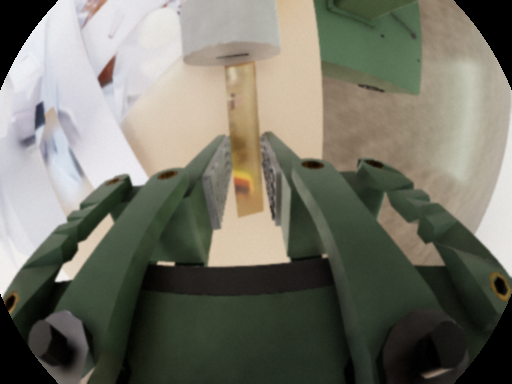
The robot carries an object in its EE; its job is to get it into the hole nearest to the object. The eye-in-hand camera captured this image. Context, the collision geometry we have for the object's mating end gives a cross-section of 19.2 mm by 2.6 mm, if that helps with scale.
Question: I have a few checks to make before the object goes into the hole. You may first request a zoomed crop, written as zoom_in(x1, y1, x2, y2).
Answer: zoom_in(170, 40, 320, 190)
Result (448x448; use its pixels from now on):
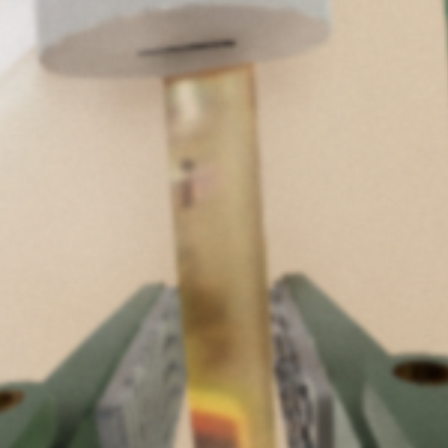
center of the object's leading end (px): (208,67)
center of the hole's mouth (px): (186,47)
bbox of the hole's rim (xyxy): [136, 41, 235, 55]
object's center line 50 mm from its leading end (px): (225,298)
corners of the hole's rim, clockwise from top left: (136,52), (235,41), (234,44), (138,55)
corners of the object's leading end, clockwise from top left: (162,72), (253,61), (256,63), (166,74)
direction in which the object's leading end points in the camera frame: [-0.06, -0.88, -0.47]
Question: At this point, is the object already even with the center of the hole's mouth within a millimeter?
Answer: no
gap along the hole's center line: 5.4 mm
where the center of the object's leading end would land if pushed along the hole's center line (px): (206,43)
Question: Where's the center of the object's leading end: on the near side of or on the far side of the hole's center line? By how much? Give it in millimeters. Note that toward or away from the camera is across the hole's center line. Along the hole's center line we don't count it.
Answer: Hard to tell from this view: probably between 6.0 mm to the near side and 6.0 mm to the far side. I'd look again from closer, or from another side.
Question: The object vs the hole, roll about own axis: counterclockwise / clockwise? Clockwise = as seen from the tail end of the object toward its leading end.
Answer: counterclockwise
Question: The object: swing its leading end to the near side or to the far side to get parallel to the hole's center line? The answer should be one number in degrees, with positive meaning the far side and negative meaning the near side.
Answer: 0.3
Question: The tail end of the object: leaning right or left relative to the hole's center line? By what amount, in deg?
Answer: left, 1.3°
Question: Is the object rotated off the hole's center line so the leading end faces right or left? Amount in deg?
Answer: right, 1.3°
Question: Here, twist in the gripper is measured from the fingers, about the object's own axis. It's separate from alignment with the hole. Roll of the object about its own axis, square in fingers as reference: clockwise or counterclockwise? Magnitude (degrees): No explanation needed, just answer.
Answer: counterclockwise, 13.0°
